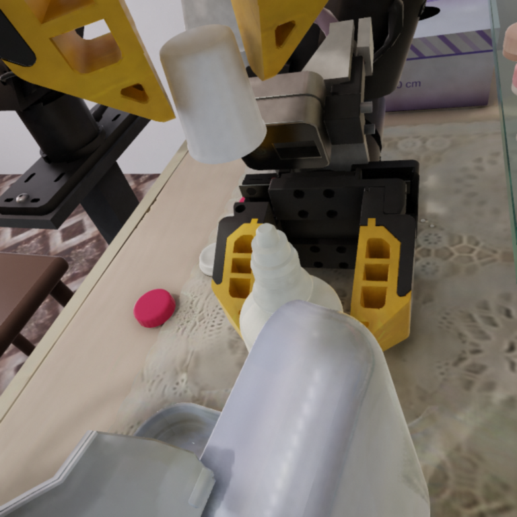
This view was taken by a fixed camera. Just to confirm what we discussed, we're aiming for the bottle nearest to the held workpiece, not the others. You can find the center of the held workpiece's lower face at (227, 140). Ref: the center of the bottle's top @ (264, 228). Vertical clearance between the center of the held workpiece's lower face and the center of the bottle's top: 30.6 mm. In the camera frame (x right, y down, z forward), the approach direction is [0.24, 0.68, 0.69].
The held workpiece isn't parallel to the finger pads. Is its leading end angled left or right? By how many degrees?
0 deg
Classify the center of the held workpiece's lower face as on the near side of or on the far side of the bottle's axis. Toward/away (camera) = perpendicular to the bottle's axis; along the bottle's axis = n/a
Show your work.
Leading end at (227, 140), bottle at (264, 228)
Gap along the axis ≈ 30.6 mm
Pushed straight on, it lands at (252, 215)
Its miss has a component of 15.7 px to the far side
Scale that way ≈ 1.81 px/mm
Offset = 15.7 / 1.81 = 8.7 mm
So: far side
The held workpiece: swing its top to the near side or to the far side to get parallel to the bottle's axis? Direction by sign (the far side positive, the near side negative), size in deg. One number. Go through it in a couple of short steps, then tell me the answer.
If it were straight, the held workpiece would be seen about 62° from end-on
It's seen about 61° from end-on
Its top leans 62 - 61 = 1° to the near side, so its leading end points to the far side
So: +1
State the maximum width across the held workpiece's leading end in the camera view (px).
81 px
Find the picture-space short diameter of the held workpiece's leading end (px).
41 px
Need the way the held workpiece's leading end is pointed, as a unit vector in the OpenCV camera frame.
[0.23, 0.67, 0.70]
